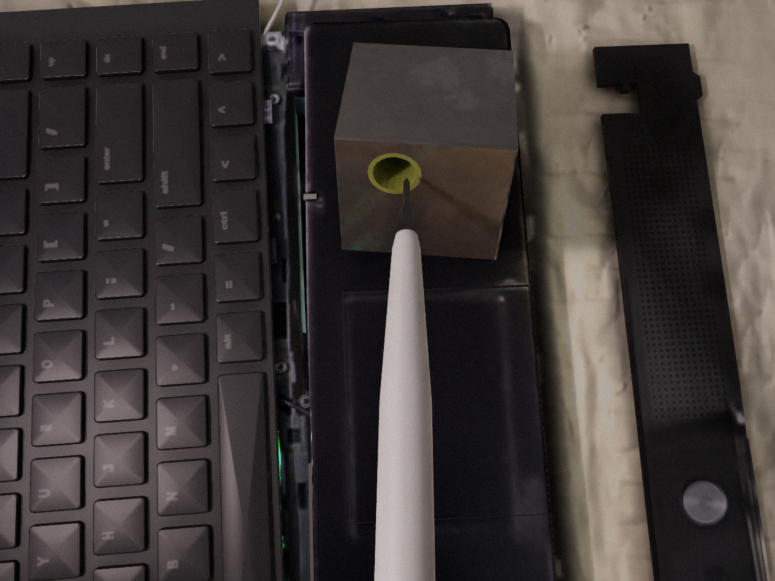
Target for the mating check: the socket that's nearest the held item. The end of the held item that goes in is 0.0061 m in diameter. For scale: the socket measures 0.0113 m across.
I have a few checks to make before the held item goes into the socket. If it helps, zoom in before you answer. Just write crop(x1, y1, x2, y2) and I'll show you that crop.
crop(350, 120, 490, 260)
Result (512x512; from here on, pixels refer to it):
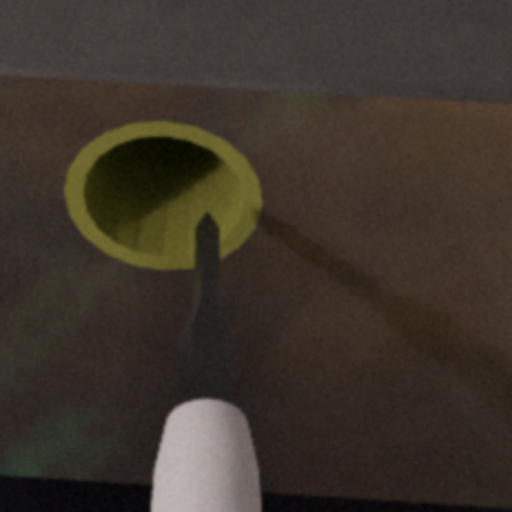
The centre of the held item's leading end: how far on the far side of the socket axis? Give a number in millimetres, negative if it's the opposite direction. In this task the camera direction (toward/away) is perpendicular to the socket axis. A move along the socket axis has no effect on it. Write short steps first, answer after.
Leading end at (207, 210), socket at (163, 197)
Gap along the axis ≈ 2.8 mm
Pushed straight in, it lands at (210, 183)
Its miss has a component of 19.5 px to the near side
Scale that way ≈ 10.77 px/mm
Offset = 19.5 / 10.77 = 1.8 mm
Answer: -1.8
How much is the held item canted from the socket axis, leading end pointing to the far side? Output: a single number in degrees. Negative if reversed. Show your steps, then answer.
If it were straight, the held item would be seen about 42° from end-on
It's seen about 45° from end-on
Its rear end leans 45 - 42 = 3° to the far side, so its leading end points to the near side
Answer: -3
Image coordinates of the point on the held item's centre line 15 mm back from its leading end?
(206, 375)
